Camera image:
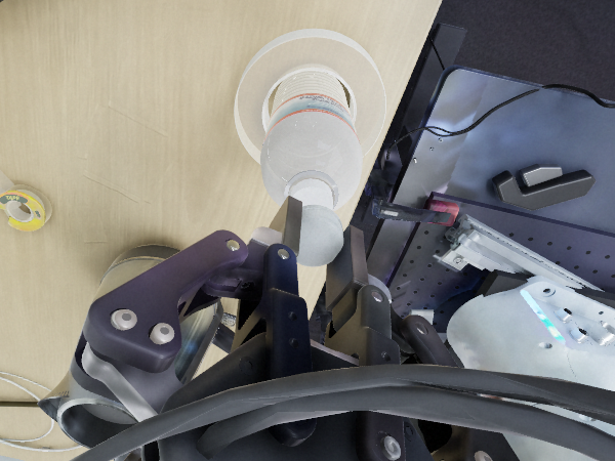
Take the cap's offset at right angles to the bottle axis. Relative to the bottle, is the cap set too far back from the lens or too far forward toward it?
Too far back from the lens, 2 mm.

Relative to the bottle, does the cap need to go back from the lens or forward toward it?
Forward toward the lens, 2 mm.
